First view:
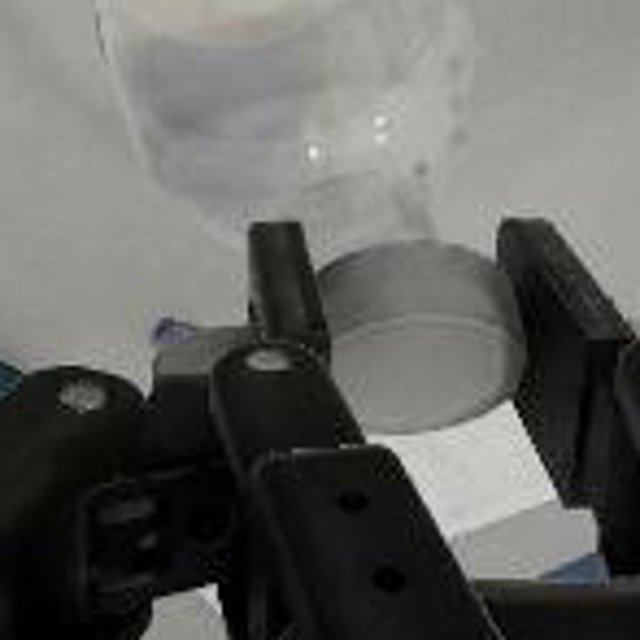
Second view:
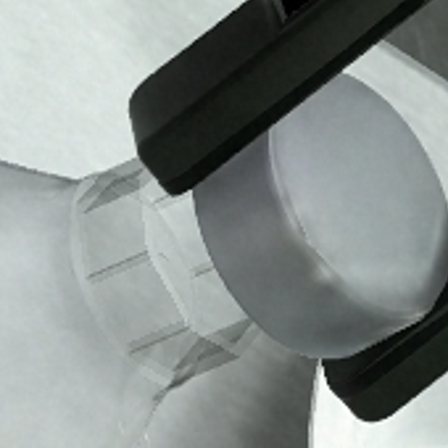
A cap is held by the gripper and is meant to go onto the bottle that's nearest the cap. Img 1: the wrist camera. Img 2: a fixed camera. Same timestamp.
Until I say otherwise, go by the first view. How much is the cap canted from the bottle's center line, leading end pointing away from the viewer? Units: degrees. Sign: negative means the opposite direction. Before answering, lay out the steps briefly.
Leading end at (400, 304)
10 mm back along its center line: (411, 368)
If it were straight, that would be at (421, 362)
The difference has a component of 3.2 px away from the viewer
At about 4.64 px/mm, that's 3.2 / 4.64 = 0.7 mm
Its back end leans asin(0.7 / 10) = 4° that way, so its leading end points toward the viewer
So: -4
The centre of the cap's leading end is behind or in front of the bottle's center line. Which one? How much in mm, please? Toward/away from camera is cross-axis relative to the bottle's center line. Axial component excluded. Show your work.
The first view: leading end at (400, 304), bottle at (361, 280)
The second view: leading end at (283, 235), bottle at (203, 249)
Let g be the gap along the axis, d the offset away from the first view's camera, and s the offset to the right in the first view
s ≈ 4.0 mm
In the first view it looks 4.5 mm out along the axis: 0.77 g + 0.64 d - 0.01 s = 4.5
In the second view it looks 8.5 mm out along the axis: 0.89 g - 0.35 d + 0.29 s = 8.5
Solving: g = 7.5 mm, d = -1.9 mm
So: 1.9 mm in front
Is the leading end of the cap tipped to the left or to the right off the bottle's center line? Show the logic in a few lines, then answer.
Leading end at (400, 304)
10 mm back along its center line: (411, 368)
If it were straight, that would be at (421, 362)
The difference has a component of 11.3 px to the left
At about 7.87 px/mm, that's 11.3 / 7.87 = 1.4 mm
Its back end leans asin(1.4 / 10) = 8° that way, so its leading end points to the right
So: right
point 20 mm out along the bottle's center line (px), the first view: (398, 395)
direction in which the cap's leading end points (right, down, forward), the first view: [-0.02, -0.76, 0.65]
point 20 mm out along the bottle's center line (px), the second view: (358, 183)
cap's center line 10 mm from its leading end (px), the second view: (351, 198)
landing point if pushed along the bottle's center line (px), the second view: (226, 259)
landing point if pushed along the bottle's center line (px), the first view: (386, 263)
